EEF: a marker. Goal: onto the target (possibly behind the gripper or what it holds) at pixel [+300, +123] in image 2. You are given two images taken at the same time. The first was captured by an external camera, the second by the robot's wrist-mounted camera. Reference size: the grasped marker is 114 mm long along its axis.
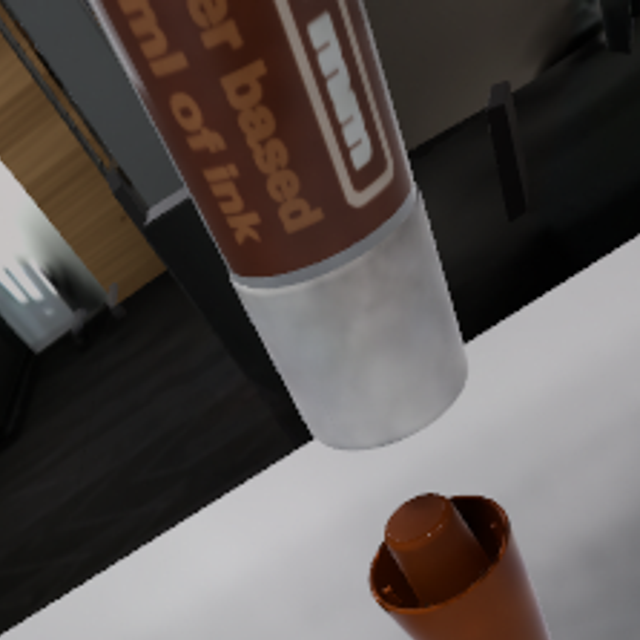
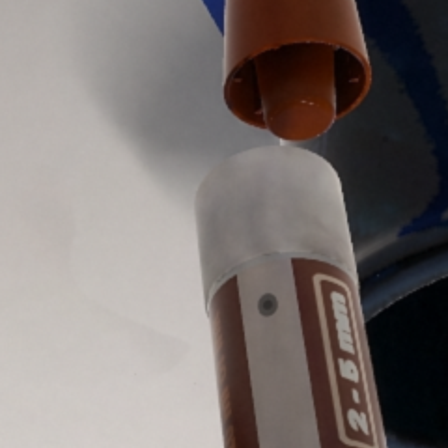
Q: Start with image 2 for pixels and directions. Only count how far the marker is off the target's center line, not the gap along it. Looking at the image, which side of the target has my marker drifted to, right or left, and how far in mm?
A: Left, 5 mm
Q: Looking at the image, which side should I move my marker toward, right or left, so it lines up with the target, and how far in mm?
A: Right, 5 mm
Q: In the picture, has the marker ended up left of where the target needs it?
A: Yes
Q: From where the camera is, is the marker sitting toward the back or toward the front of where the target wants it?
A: front
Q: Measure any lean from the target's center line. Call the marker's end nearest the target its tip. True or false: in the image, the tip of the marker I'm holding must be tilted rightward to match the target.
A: True
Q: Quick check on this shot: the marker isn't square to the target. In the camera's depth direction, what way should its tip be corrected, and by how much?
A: Toward the camera, 8°
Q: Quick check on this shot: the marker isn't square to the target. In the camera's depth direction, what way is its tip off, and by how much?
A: Away from the camera, 8°
